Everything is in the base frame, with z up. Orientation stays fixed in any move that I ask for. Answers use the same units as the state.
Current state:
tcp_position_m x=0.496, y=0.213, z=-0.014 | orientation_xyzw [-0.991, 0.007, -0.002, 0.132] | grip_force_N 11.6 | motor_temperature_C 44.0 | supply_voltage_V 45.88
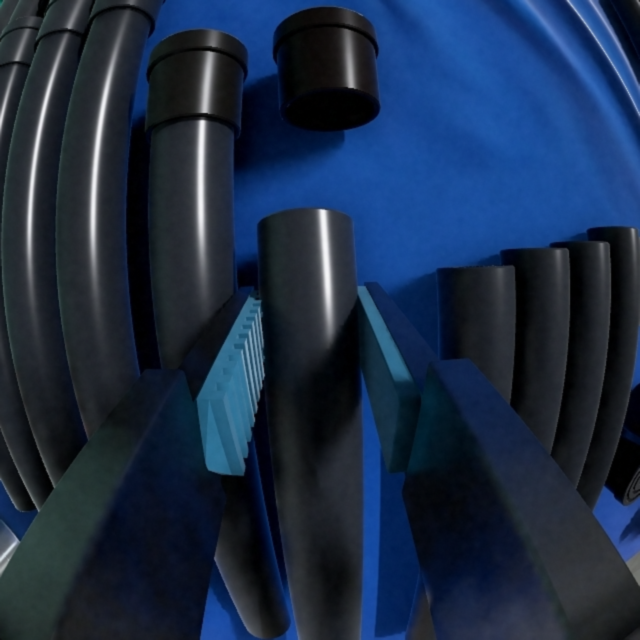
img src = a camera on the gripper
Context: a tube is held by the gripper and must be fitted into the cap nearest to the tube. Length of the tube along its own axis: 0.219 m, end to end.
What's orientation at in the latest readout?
[-0.991, 0.007, -0.002, 0.132]
